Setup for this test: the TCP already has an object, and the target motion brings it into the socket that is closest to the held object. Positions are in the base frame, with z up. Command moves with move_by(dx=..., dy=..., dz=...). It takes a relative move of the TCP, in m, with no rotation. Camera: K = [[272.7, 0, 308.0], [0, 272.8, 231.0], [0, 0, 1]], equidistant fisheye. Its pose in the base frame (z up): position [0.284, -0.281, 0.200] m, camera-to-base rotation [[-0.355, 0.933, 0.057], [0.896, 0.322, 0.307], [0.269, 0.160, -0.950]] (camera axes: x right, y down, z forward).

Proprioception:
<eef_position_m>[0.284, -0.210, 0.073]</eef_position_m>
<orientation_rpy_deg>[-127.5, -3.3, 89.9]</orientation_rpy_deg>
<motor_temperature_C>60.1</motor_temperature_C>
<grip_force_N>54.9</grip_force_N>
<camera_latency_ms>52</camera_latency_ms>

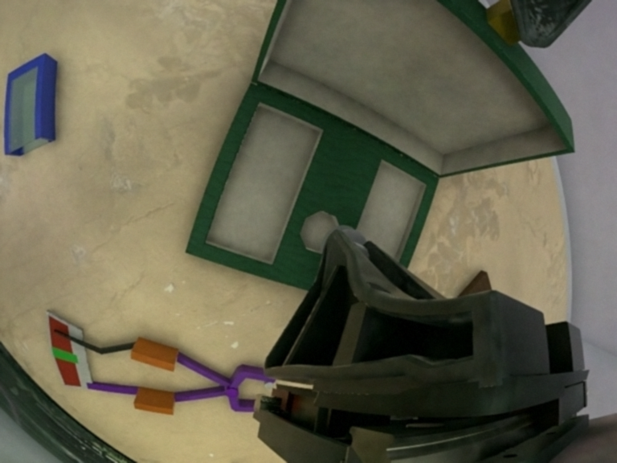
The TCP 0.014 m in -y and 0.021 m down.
move_by(dx=0.000, dy=-0.014, dz=-0.021)
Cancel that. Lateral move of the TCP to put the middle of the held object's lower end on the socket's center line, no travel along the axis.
move_by(dx=-0.002, dy=-0.003, dz=0.000)
